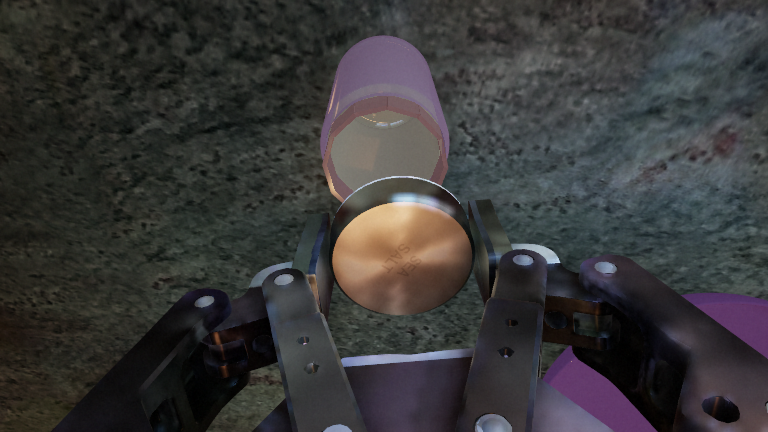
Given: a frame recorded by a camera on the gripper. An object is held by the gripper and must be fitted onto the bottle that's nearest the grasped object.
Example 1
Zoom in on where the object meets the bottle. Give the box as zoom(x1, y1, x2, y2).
zoom(130, 12, 550, 432)
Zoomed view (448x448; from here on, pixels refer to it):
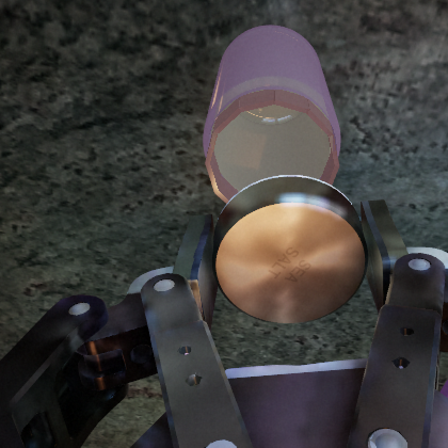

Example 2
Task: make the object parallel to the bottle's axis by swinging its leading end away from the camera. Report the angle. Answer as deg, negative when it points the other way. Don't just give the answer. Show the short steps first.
If it were straight, the object would be seen about 32° from end-on
It's seen about 34° from end-on
Its back end leans 34 - 32 = 2° farther from the camera, so its leading end points closer to the camera
So: 2

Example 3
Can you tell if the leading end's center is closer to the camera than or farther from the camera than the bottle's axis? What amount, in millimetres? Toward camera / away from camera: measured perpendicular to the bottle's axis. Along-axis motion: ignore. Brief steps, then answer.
Leading end at (288, 239), bottle at (272, 164)
Gap along the axis ≈ 3.7 mm
Pushed straight on, it lands at (287, 233)
Its miss has a component of 69.6 px farther from the camera
Scale that way ≈ 2.95 px/mm
Offset = 69.6 / 2.95 = 23.6 mm
So: 23.6 mm farther

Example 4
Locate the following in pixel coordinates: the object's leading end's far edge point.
(290, 296)

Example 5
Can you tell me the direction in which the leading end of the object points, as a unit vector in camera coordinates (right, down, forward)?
[-0.03, -0.52, 0.85]

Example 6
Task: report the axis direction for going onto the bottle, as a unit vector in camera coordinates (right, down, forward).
[-0.01, -0.50, 0.87]

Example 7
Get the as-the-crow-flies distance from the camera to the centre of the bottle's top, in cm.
16.9 cm

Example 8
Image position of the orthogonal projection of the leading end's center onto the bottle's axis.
(272, 169)
